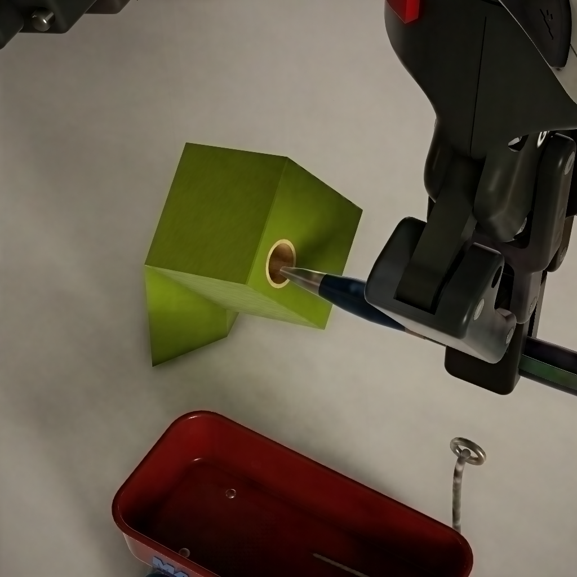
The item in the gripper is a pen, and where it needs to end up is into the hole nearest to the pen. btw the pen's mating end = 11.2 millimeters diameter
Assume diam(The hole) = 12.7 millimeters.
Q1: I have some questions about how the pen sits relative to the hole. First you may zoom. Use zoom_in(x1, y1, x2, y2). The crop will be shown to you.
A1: zoom_in(240, 190, 370, 320)
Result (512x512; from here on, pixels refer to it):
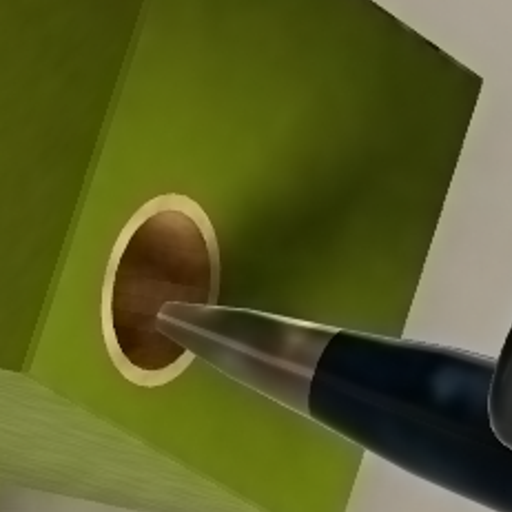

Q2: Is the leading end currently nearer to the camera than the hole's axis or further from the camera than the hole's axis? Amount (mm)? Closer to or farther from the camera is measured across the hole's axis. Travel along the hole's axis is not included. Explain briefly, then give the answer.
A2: Leading end at (163, 315), hole at (161, 290)
Gap along the axis ≈ 1.8 mm
Pushed straight in, it lands at (144, 312)
Its miss has a component of 12.4 px nearer to the camera
Scale that way ≈ 7.54 px/mm
Offset = 12.4 / 7.54 = 1.6 mm
Final answer: Nearer, 1.6 mm

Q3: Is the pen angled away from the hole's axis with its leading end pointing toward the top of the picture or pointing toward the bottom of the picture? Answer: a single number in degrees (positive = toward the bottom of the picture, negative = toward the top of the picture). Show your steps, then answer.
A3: Leading end at (163, 315)
20 mm back along its center line: (388, 395)
If it were straight, that would be at (370, 355)
The difference has a component of 36.4 px toward the bottom of the picture
At about 13.02 px/mm, that's 36.4 / 13.02 = 2.8 mm
Its back end leans asin(2.8 / 20) = 8° that way, so its leading end points toward the top of the picture
Final answer: -8

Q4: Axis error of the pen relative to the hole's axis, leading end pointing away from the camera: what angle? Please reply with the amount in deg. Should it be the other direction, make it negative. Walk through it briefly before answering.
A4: If it were straight, the pen would be seen about 54° from end-on
It's seen about 67° from end-on
Its back end leans 67 - 54 = 13° further from the camera, so its leading end points nearer to the camera
Final answer: -13
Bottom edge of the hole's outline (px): (146, 370)
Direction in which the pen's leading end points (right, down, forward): [-0.87, -0.31, 0.38]
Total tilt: 15°
